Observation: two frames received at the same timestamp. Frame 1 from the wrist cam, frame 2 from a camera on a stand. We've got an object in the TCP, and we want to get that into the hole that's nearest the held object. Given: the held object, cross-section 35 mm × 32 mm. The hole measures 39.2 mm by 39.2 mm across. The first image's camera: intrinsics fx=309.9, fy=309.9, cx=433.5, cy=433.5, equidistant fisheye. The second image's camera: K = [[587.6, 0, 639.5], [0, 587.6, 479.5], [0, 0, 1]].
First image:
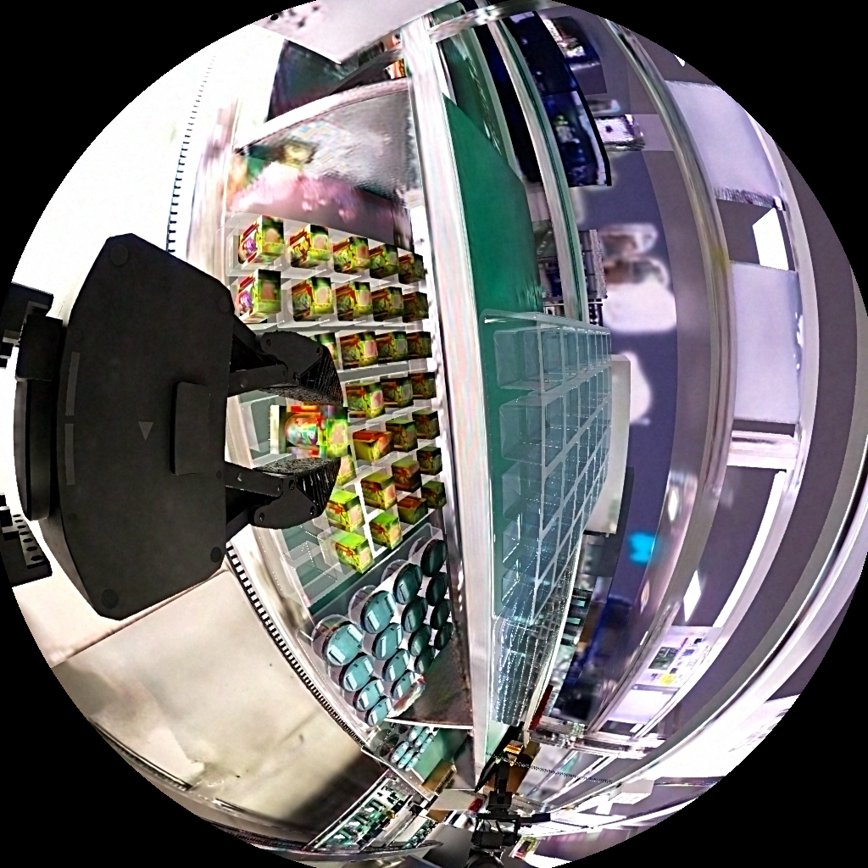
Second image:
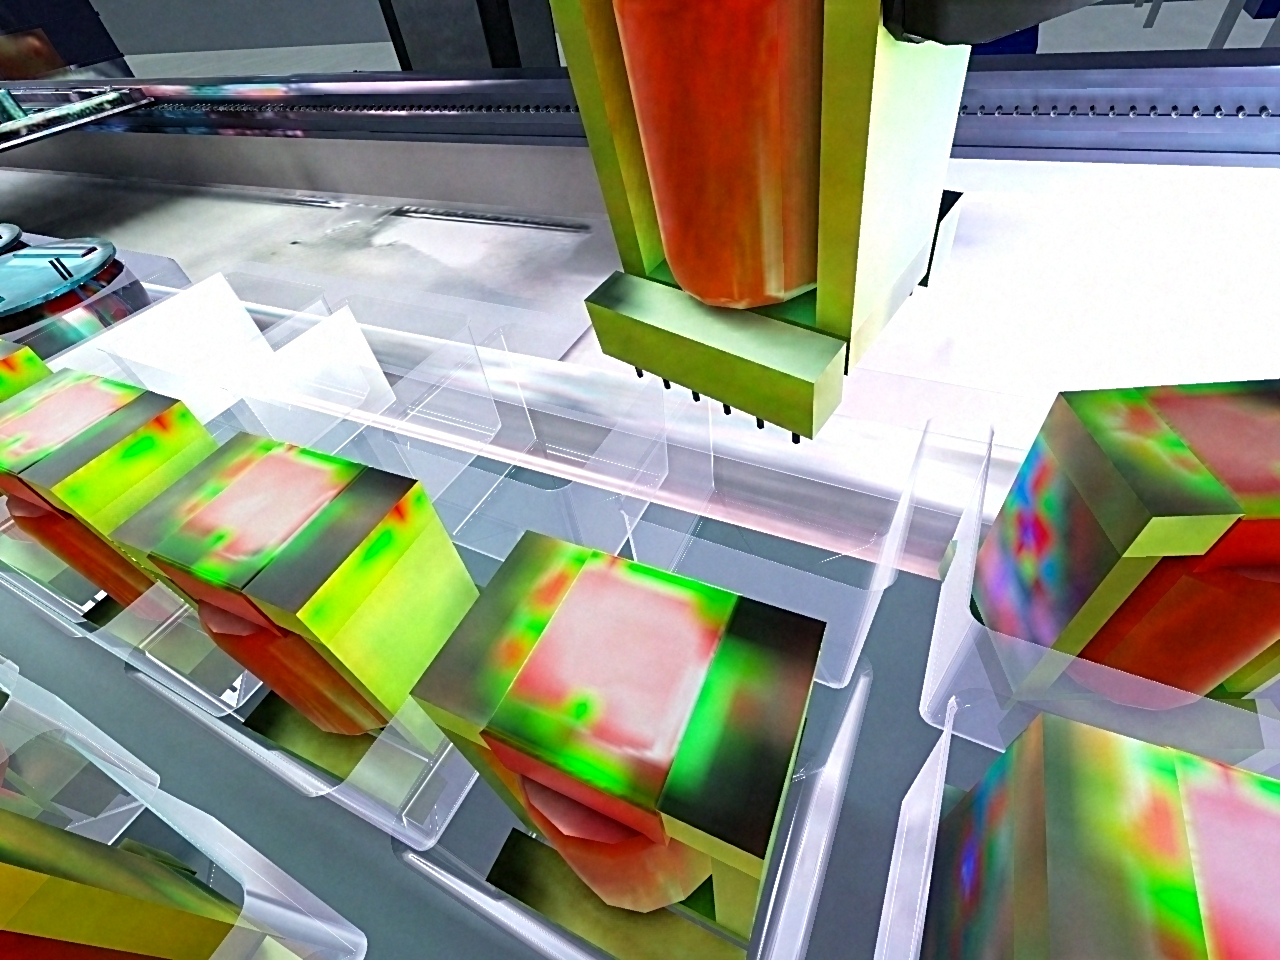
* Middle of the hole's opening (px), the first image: [276, 422]
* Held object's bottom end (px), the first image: [284, 428]
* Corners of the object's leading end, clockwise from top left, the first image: [268, 410], [300, 411], [299, 445], [268, 447]
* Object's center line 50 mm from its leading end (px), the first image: [335, 431]
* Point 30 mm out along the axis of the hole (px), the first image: [296, 423]
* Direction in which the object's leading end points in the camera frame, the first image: [-0.93, -0.04, 0.38]
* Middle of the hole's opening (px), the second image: [780, 453]
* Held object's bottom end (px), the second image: [773, 335]
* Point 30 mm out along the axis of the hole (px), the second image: [795, 273]
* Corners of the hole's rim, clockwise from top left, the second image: [708, 360], [937, 403], [890, 596], [607, 508]
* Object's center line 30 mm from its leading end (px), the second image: [762, 107]
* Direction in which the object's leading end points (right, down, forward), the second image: [0.22, 0.58, 0.79]
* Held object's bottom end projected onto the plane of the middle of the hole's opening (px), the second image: [767, 433]
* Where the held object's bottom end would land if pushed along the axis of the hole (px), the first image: [273, 427]
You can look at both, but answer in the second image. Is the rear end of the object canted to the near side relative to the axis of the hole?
Yes
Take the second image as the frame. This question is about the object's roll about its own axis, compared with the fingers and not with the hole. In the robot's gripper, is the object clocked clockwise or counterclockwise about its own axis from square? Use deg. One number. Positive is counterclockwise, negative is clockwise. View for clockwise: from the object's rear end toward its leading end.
+2
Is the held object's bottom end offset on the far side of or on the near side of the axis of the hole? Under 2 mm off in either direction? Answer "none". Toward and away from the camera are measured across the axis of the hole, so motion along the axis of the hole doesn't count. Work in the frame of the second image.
Far side
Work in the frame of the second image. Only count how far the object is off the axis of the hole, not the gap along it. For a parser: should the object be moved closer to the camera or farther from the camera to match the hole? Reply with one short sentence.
It should be moved closer to the camera.
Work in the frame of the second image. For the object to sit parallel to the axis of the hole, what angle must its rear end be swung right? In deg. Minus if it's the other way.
+5
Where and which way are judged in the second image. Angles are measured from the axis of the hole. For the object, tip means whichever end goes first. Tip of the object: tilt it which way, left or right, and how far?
5° to the left
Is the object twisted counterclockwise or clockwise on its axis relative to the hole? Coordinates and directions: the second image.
Clockwise
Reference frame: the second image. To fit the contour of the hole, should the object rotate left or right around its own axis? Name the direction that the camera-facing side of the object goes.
Right
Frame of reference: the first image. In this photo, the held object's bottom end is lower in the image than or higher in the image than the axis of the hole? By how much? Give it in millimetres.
Lower, 4.4 mm
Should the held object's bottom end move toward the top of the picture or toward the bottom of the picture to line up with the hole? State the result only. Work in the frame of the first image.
Up
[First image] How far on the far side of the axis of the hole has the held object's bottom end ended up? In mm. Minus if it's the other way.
-2.7
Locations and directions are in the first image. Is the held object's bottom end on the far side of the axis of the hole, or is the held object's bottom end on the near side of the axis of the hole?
Near side
